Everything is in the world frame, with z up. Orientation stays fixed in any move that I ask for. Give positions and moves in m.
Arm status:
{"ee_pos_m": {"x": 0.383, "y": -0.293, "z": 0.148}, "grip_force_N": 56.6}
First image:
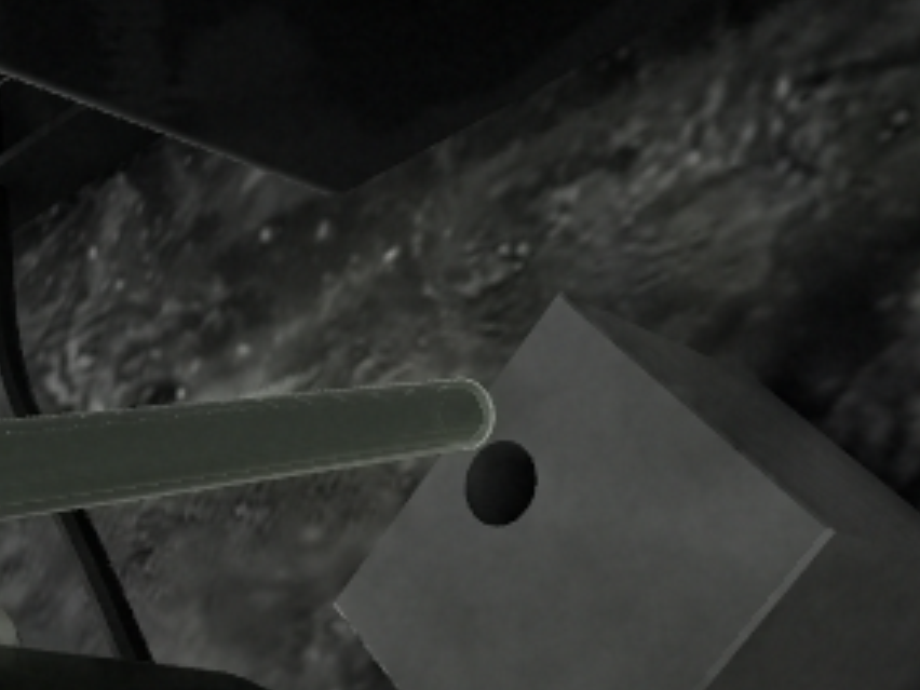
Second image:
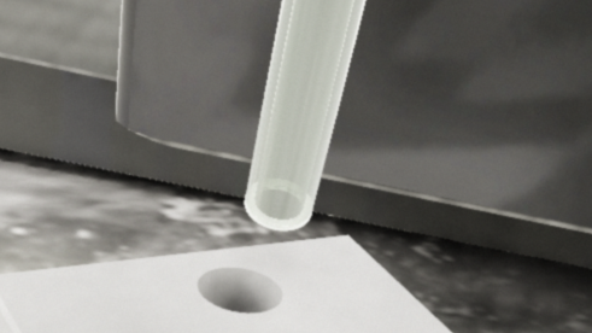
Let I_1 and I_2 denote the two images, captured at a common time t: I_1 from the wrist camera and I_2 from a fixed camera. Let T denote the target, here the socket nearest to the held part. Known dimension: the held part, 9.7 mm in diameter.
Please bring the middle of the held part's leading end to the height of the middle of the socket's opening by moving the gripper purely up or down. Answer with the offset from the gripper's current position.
{"x": 0.000, "y": 0.000, "z": -0.011}
